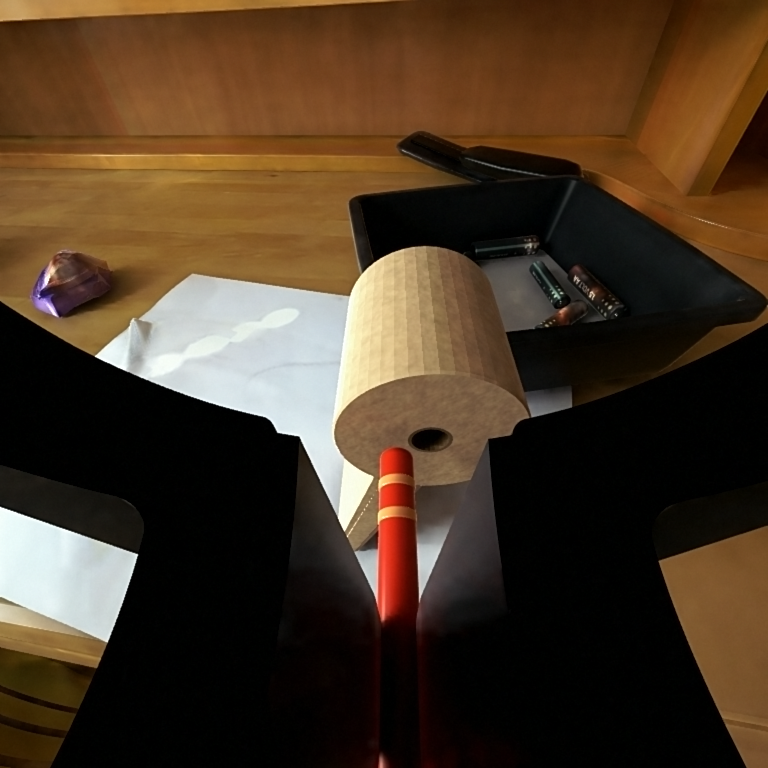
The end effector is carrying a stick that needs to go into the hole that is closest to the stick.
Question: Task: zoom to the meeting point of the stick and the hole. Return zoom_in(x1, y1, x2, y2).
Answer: zoom_in(250, 340, 520, 610)
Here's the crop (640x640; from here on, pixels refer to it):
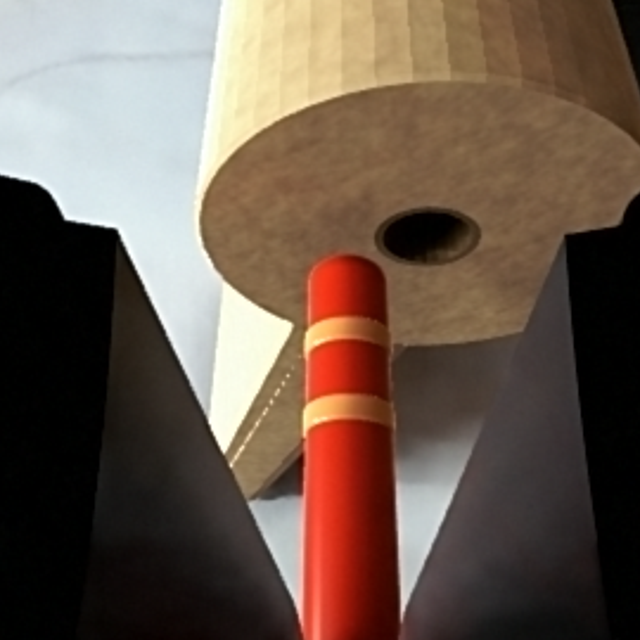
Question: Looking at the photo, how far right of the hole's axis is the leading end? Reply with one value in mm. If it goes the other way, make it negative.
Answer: -8
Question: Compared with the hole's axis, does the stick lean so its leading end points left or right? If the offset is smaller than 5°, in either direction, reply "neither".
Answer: neither
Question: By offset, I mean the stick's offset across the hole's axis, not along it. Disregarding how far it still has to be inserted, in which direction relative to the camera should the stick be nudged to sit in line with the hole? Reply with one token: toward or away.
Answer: away
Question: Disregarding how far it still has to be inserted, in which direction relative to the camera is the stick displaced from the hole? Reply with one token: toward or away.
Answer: toward
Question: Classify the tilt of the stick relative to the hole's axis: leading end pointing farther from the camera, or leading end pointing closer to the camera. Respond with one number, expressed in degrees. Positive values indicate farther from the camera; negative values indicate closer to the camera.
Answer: -1
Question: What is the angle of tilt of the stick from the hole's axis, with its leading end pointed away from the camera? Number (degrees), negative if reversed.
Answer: -1
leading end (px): [347, 268]
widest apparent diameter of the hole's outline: 91 px
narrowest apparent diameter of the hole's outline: 50 px
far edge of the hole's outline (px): [426, 262]
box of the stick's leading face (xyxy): [309, 247, 386, 287]
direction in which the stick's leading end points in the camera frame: [0.01, -0.75, 0.66]
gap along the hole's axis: 6 mm
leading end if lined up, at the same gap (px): [431, 288]
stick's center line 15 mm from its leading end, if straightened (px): [348, 426]
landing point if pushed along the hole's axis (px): [347, 217]
